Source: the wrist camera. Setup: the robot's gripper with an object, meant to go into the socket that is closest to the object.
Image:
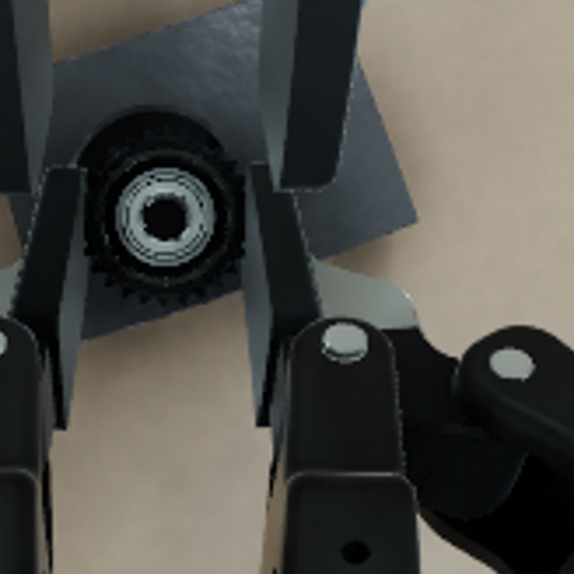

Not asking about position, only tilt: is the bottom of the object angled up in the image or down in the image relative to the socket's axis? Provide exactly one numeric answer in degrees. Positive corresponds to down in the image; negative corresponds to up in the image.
0
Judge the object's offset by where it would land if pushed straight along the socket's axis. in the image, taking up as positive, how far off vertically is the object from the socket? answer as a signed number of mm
-5.3 mm
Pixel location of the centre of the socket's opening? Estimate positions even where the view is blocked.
(153, 189)
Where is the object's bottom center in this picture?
(165, 219)
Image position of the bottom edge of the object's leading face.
(166, 302)
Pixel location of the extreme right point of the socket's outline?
(241, 186)
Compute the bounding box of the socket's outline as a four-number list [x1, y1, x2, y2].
[67, 104, 240, 275]
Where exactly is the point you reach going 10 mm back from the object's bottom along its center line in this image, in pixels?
(165, 217)
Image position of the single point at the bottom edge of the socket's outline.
(154, 275)
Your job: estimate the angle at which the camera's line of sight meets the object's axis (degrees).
2°
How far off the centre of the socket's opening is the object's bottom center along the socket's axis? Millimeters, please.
Hard to tell from nearly end-on: roughly 0 to 6 mm. A look from the side would help.
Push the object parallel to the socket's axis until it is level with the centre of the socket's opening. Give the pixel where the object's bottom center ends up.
(165, 219)
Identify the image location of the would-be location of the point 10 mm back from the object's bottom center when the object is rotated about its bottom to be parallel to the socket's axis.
(166, 217)
